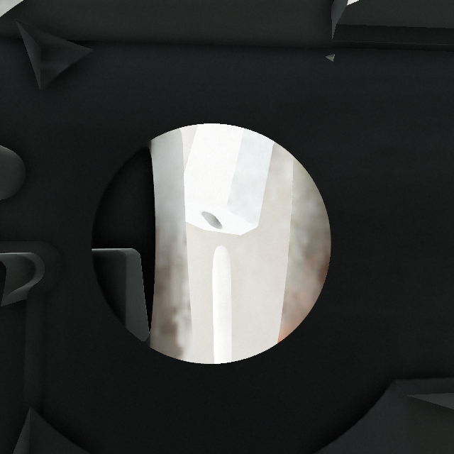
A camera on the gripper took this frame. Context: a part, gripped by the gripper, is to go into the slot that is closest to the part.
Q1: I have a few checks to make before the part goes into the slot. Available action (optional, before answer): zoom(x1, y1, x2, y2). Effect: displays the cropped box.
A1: zoom(130, 190, 370, 430)
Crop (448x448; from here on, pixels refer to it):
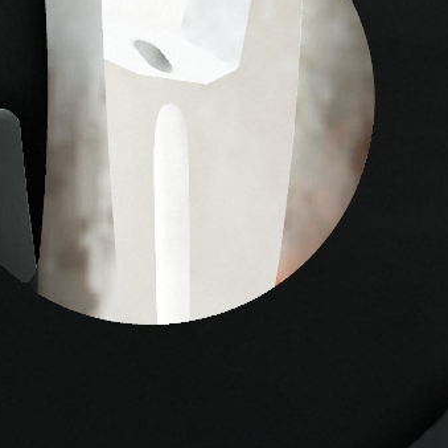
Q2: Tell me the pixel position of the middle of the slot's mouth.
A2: [154, 57]
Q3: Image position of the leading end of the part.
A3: [171, 104]
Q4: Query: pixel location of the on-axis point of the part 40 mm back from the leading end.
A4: [173, 284]
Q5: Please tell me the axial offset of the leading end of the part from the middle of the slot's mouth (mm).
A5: 7 mm
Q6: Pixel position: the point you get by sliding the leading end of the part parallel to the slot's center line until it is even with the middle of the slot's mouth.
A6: [178, 75]
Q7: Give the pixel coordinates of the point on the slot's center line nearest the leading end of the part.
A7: [147, 89]
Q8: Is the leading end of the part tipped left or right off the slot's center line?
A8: left
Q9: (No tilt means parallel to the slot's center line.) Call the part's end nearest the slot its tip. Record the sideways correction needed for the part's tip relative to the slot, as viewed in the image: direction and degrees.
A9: Right, 13°
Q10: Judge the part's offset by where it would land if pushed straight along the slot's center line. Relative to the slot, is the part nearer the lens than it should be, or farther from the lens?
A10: Farther
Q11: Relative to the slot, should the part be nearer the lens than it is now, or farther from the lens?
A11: Nearer
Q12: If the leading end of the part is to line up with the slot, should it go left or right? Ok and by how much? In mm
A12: left, 6 mm
